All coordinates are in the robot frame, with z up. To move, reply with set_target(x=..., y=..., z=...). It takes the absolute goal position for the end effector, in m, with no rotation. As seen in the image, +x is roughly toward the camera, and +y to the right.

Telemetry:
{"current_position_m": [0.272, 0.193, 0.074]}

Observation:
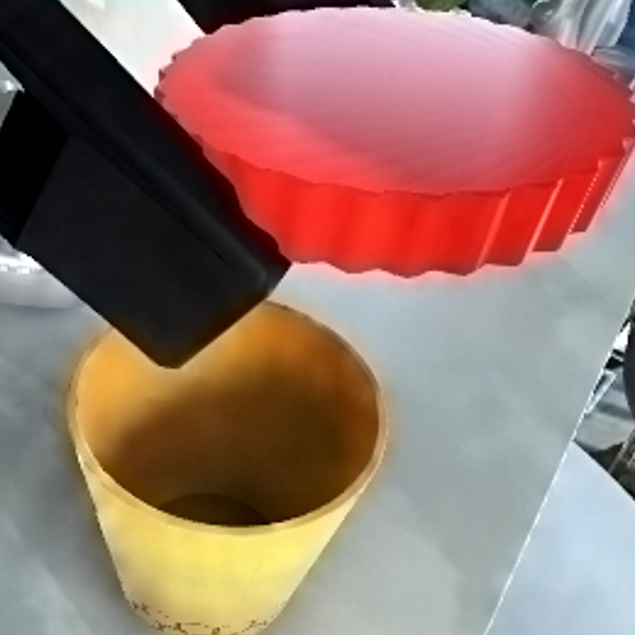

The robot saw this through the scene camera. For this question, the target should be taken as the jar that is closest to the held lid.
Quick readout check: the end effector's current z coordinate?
0.074 m
